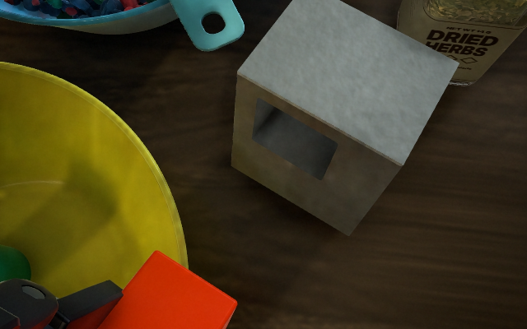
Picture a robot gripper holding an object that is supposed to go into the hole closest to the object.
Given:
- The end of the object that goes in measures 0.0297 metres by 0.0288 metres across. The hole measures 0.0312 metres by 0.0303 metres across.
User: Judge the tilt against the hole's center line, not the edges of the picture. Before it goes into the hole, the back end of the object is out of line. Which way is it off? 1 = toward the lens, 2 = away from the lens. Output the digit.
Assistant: 1
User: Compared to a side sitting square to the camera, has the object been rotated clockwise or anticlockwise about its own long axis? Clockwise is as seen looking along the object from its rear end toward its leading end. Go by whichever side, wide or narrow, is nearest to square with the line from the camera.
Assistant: Anticlockwise
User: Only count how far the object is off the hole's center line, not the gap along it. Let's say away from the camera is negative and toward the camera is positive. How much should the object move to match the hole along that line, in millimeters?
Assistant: +4 mm
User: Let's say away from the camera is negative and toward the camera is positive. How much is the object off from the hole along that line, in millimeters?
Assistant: -4 mm
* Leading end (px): (191, 293)
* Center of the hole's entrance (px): (291, 141)
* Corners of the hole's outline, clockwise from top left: (257, 96), (339, 143), (321, 181), (251, 140)
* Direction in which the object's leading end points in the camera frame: [0.47, -0.64, 0.61]
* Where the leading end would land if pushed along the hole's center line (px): (289, 146)
